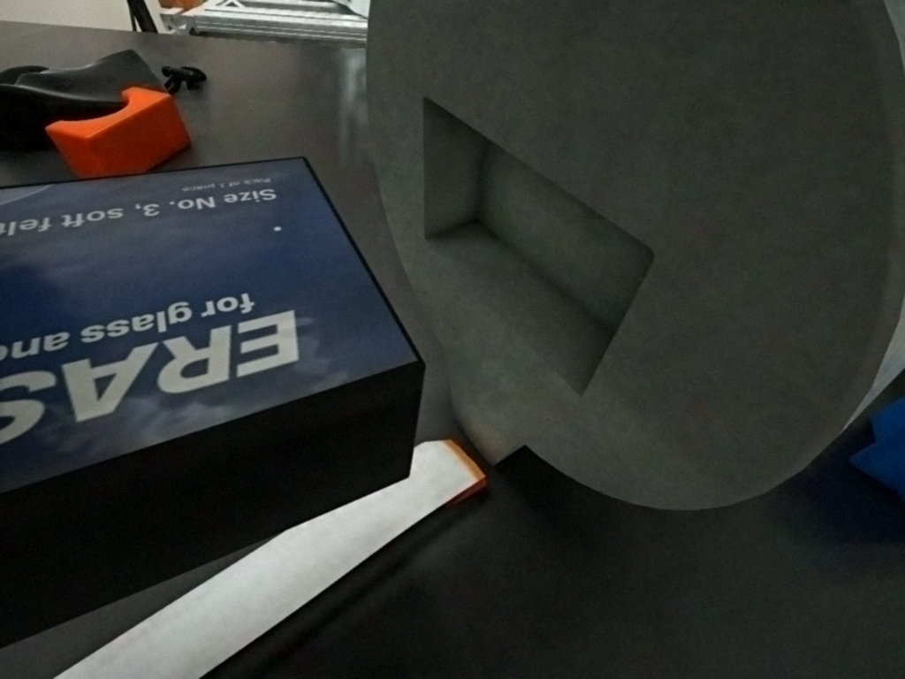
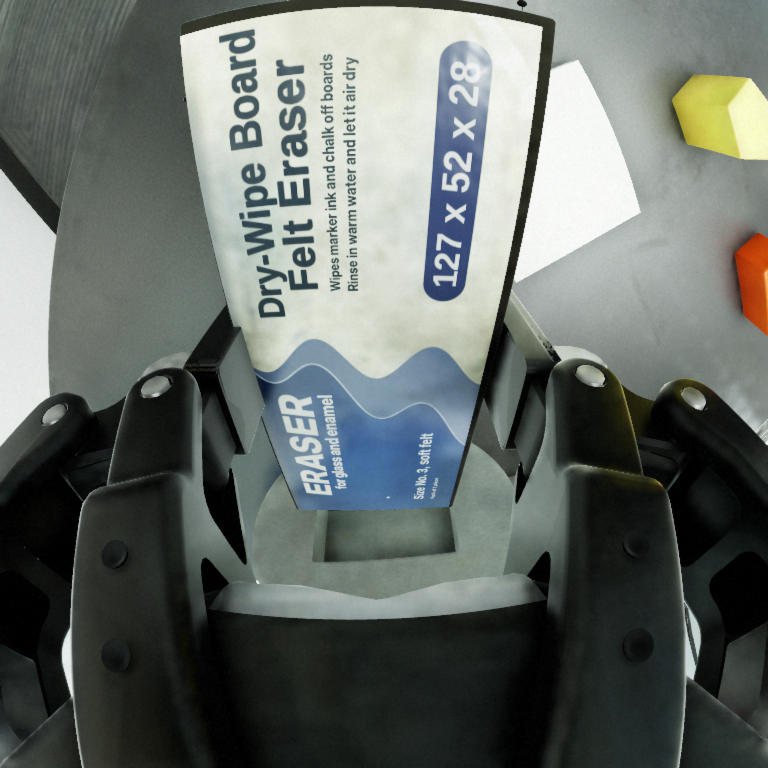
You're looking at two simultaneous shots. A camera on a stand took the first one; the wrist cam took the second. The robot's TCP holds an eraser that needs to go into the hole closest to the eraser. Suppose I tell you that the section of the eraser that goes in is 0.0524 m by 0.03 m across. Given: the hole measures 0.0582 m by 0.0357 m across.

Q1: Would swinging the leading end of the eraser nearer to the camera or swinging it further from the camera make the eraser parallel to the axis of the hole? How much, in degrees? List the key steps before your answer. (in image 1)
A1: If it were straight, the eraser would be seen about 77° from end-on
It's seen about 78° from end-on
Its back end leans 78 - 77 = 1° further from the camera, so its leading end points nearer to the camera
=> 1 degree further
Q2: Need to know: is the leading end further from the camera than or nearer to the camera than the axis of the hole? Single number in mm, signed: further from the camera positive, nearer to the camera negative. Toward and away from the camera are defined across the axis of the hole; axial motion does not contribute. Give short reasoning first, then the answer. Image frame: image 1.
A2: Image 1: leading end at (356, 307), hole at (501, 243)
Image 2: leading end at (374, 473), hole at (384, 520)
Let g be the gap along the axis, d the offset away from image 1's camera, and s the offset downward in image 1
s ≈ 0.5 mm
In image 1 it looks 26.5 mm out along the axis: 0.84 g + 0.55 d = 26.5
In image 2 it looks 0.5 mm across the axis (right is positive): 0.8 d - 0.6 s = 0.5
Solving: g = 30.9 mm, d = 1.0 mm
=> 1.0
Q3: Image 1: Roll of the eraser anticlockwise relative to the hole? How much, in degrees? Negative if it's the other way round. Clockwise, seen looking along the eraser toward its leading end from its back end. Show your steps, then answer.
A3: Across its leading end, its midline runs from (314, 224) to (419, 432)
Matched to the hole, that would run from (314, 224) to (419, 432)
So it's rolled about 0°
=> 0
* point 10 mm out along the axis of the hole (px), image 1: (459, 261)
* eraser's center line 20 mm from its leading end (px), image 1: (229, 337)
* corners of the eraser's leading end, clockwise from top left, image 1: (305, 151), (429, 364), (412, 479), (321, 280)
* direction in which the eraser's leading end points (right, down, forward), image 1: [0.88, -0.26, 0.40]
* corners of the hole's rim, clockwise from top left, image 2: (318, 490), (448, 478), (461, 551), (311, 562)
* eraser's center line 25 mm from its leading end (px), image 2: (373, 429)
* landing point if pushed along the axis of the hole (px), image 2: (384, 518)
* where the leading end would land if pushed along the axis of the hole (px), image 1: (499, 247)
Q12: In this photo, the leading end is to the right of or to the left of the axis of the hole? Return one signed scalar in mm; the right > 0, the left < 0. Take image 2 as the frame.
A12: 0.5
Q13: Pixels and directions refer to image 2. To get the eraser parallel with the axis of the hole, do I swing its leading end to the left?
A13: no
